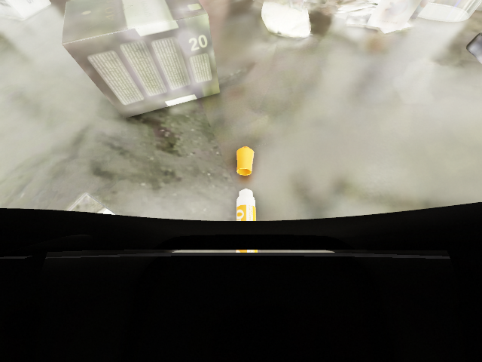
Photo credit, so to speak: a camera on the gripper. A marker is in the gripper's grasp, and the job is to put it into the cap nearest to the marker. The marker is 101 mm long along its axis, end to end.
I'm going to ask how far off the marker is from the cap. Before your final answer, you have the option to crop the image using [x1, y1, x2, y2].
[190, 150, 290, 250]
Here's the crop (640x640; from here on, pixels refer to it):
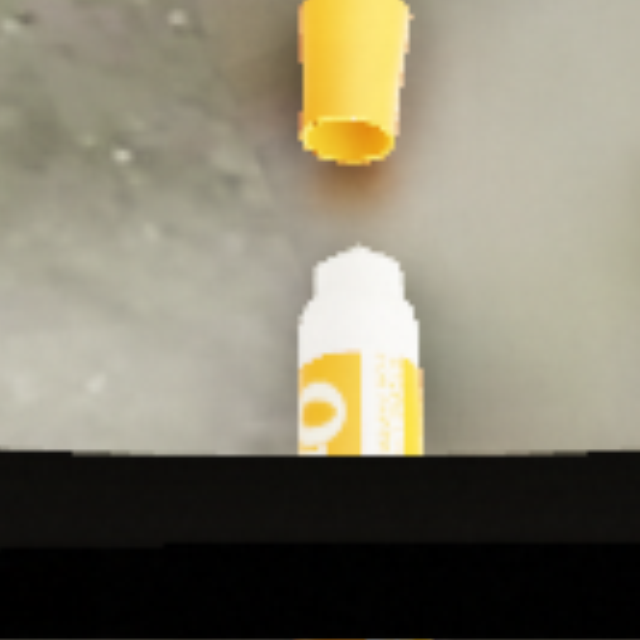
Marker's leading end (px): (357, 247)
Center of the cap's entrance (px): (347, 140)
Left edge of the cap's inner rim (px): (305, 137)
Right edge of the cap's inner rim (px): (390, 142)
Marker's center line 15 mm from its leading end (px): (359, 341)
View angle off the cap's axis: 61 degrees
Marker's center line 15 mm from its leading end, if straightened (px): (352, 344)
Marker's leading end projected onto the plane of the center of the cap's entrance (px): (363, 131)

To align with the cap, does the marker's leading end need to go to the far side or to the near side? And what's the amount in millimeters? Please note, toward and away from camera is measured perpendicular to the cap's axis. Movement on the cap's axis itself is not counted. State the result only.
3.0 mm to the far side

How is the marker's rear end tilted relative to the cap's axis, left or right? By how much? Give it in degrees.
4 degrees right

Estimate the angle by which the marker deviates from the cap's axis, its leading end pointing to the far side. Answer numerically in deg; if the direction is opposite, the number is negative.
5

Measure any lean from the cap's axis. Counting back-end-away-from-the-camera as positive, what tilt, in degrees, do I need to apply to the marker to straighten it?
5 degrees
